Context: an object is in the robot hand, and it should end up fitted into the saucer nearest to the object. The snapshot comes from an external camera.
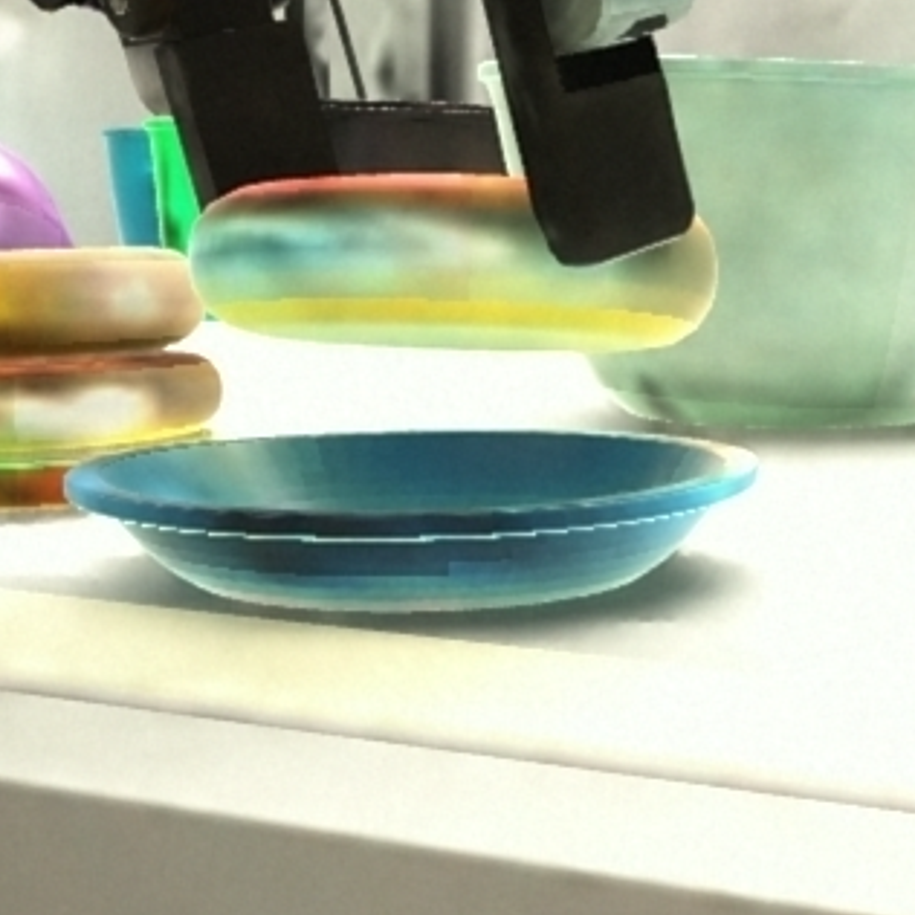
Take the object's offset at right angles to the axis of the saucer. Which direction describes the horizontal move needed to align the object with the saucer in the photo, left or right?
Left

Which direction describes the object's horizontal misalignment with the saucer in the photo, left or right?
Right

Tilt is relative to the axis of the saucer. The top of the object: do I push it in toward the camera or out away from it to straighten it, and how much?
In toward the camera, 8 degrees

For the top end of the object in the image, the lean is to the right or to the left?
right
